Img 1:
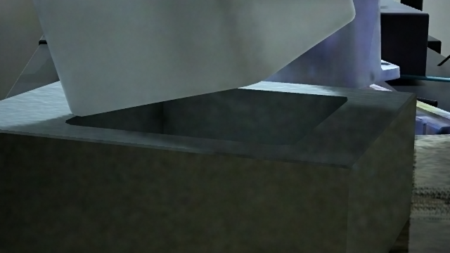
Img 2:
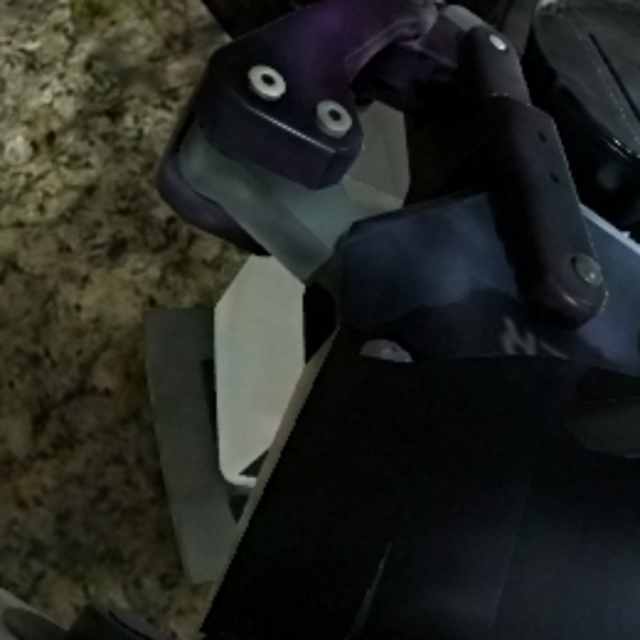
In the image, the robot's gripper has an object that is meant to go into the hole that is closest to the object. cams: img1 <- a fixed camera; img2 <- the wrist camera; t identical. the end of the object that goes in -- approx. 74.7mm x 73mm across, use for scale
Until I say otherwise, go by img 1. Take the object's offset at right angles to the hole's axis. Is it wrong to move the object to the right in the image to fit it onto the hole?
Yes

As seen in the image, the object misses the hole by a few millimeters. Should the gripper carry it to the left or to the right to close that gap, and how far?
To the left, 1 mm

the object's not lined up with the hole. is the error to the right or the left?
to the right

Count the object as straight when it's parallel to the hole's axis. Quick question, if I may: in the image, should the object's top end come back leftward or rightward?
It should come back 18° rightward.

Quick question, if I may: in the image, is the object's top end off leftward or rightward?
It is off 18° leftward.

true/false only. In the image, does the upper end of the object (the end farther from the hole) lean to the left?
true

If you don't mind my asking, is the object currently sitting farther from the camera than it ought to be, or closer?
closer
